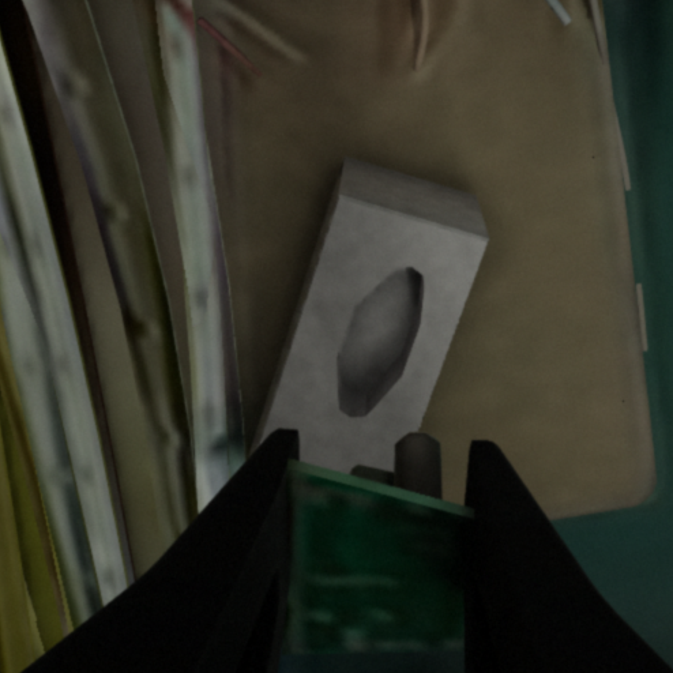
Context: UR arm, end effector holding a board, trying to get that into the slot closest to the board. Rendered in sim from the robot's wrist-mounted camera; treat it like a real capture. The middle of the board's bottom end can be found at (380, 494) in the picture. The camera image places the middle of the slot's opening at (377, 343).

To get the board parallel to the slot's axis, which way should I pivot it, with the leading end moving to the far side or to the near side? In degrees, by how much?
far side, 18°
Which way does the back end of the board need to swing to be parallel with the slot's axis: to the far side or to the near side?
near side
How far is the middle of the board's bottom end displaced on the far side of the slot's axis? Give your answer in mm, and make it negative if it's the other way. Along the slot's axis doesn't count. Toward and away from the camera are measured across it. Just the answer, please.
-0.3
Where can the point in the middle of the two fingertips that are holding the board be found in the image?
(382, 475)
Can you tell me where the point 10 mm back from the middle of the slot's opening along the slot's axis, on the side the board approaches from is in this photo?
(377, 375)
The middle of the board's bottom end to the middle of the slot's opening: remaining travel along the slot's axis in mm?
37.7 mm
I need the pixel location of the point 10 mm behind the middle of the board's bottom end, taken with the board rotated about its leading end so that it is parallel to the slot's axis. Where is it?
(379, 553)
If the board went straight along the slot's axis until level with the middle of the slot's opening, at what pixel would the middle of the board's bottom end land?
(381, 341)
